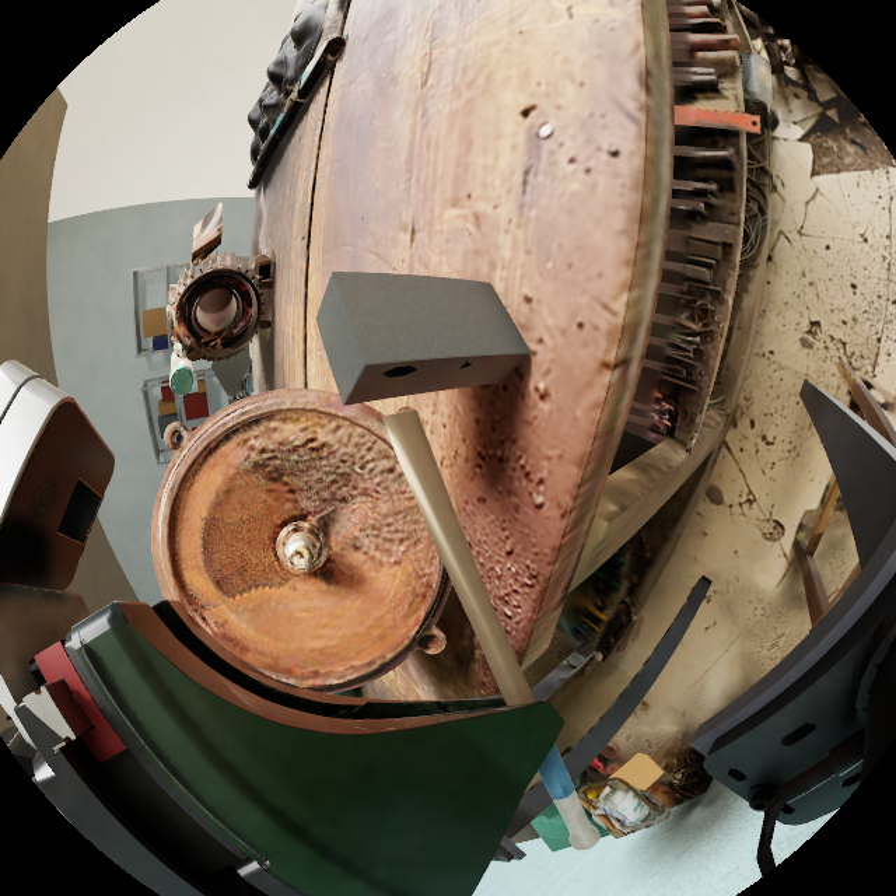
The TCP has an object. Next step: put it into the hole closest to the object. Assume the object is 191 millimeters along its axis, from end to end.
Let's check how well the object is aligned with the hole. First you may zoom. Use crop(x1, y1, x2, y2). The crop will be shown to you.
crop(270, 320, 490, 540)
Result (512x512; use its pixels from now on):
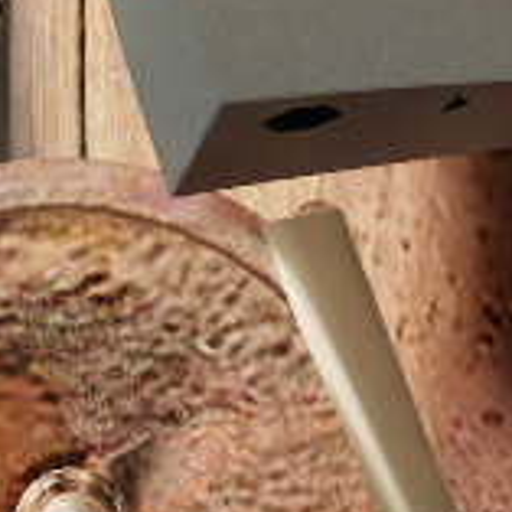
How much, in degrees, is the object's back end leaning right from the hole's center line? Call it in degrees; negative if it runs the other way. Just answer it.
-0.5
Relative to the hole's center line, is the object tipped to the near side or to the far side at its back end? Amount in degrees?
far side, 0.3 degrees
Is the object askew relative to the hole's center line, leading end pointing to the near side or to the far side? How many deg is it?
near side, 0.3 degrees
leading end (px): (300, 215)
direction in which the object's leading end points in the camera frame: [-0.38, -0.90, 0.20]
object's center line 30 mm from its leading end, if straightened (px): (383, 417)
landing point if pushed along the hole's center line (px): (270, 138)
